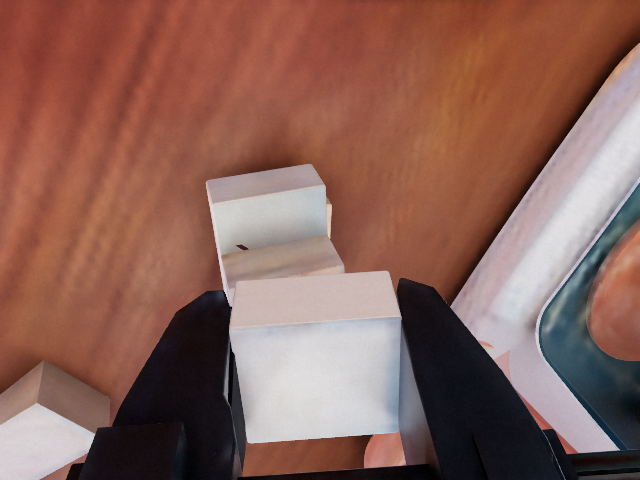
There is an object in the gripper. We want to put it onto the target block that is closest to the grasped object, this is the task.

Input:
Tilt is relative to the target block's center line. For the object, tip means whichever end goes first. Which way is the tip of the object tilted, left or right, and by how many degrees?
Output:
Right, 12 degrees
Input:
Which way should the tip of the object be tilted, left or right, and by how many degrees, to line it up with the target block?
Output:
Left, 12 degrees
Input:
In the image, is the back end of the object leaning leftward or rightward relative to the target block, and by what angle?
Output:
Leftward, 12°
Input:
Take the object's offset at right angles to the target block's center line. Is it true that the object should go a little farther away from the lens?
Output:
Yes
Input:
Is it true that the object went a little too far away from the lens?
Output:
No
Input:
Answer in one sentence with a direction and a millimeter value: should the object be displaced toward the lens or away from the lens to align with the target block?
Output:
It should be displaced 18 mm away from the lens.
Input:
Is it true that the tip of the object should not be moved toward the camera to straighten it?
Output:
No
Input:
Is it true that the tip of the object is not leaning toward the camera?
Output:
Yes
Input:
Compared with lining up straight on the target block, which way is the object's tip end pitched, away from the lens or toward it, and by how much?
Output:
Away from the lens, 6°
